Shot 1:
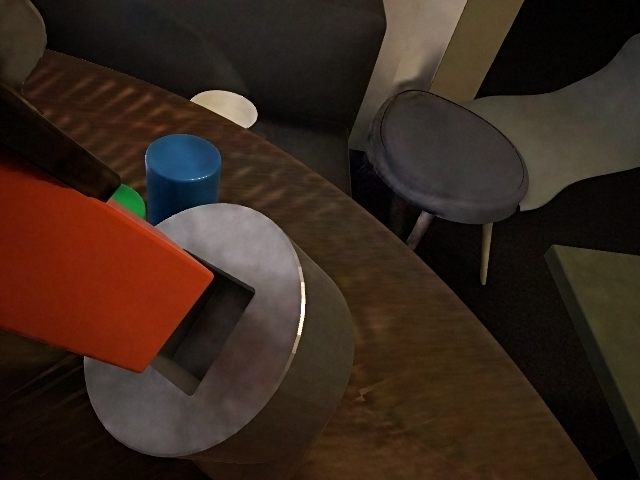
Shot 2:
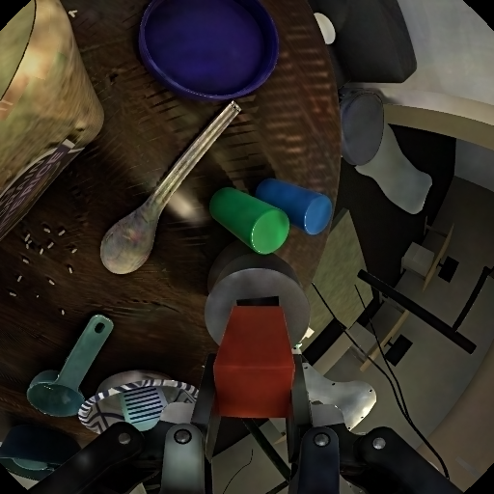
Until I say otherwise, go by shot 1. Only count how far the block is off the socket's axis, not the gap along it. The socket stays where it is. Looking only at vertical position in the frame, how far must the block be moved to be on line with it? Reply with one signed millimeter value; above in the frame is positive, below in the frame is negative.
-0.6 mm
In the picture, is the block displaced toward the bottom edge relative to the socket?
No
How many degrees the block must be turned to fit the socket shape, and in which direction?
6° counterclockwise
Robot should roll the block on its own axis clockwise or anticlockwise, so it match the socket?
anticlockwise
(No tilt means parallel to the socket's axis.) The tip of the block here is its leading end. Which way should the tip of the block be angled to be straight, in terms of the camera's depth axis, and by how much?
Away from the camera, 5°
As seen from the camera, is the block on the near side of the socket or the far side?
far
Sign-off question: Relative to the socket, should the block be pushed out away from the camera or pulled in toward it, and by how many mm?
In toward the camera, 2.1 mm
